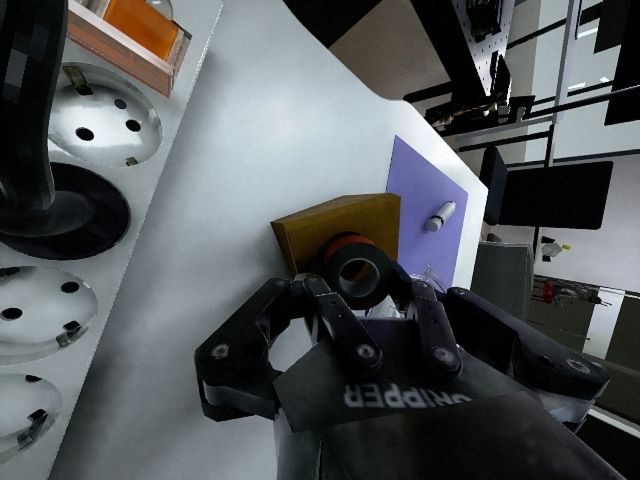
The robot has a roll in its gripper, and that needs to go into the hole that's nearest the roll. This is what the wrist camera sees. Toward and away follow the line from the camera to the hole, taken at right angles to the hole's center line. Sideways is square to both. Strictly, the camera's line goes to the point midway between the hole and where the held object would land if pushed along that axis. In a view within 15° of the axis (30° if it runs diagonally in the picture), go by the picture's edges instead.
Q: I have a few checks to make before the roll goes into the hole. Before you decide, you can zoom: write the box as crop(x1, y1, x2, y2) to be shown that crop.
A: crop(280, 220, 390, 330)
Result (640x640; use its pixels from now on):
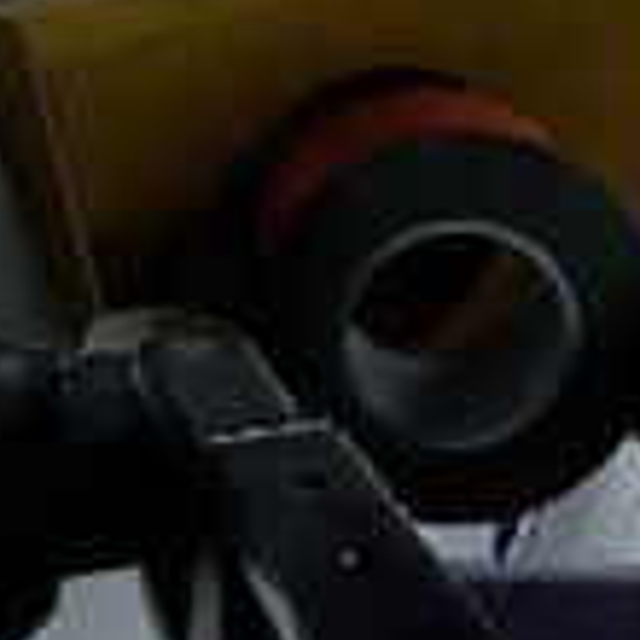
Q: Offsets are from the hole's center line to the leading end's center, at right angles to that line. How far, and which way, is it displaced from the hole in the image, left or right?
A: 2.8 mm right
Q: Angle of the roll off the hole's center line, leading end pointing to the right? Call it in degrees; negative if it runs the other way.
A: 6
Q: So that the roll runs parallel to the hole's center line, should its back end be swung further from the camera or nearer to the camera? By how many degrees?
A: 25° further
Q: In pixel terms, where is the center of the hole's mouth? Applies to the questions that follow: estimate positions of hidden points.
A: (364, 228)
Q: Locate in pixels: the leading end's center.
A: (423, 267)
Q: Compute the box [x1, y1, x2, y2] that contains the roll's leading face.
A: [246, 88, 601, 435]
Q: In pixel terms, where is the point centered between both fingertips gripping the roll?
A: (427, 276)
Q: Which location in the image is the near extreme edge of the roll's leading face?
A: (314, 126)
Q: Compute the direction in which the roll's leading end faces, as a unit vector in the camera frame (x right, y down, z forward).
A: [0.00, -0.20, 0.98]
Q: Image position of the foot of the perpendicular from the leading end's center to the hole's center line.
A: (404, 274)
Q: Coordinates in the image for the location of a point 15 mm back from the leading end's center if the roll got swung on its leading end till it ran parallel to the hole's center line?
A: (477, 328)
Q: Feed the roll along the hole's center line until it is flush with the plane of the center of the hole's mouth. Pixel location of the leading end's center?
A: (383, 221)
